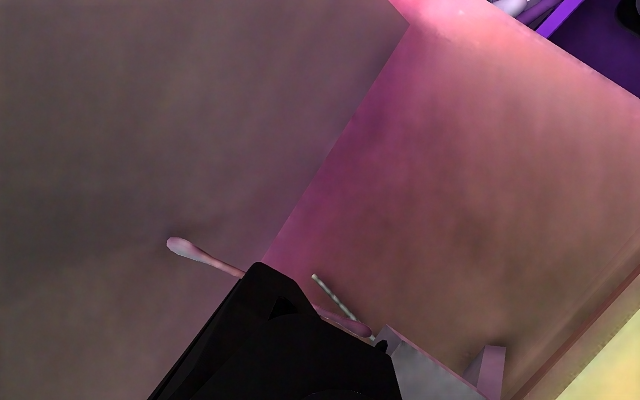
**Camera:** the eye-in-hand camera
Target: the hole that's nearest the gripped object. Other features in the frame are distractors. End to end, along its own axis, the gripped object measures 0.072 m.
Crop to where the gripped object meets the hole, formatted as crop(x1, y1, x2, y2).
crop(290, 260, 420, 390)
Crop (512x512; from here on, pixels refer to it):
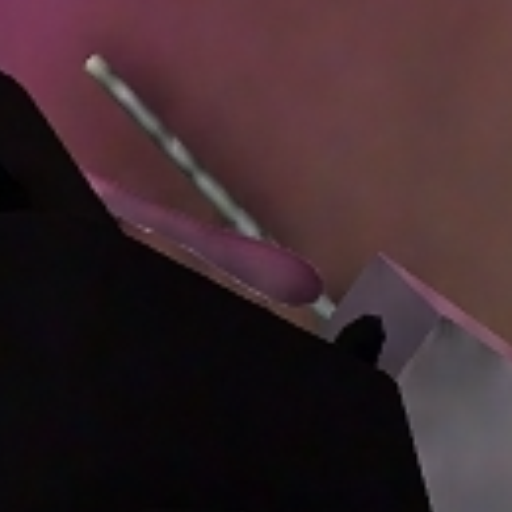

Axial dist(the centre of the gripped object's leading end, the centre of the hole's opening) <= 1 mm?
yes

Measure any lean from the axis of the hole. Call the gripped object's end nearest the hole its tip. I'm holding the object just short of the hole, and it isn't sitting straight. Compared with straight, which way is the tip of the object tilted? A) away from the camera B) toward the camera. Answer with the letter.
A

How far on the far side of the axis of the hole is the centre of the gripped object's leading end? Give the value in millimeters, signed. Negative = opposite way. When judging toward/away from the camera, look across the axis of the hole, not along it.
9

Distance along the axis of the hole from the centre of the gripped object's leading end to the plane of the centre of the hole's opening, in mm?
0 mm

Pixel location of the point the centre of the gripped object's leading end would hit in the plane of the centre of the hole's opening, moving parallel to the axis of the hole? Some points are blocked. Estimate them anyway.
x=322, y=295

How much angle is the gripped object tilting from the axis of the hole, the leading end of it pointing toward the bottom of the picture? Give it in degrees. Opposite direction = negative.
-8

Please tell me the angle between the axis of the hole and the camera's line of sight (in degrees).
61°

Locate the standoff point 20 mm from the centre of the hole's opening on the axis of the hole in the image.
x=150, y=220

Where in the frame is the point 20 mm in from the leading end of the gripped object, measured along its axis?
x=128, y=205

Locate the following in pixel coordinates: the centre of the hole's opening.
x=350, y=358

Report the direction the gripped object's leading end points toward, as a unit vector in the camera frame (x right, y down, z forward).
[0.76, 0.44, 0.48]

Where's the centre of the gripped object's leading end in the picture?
x=318, y=292
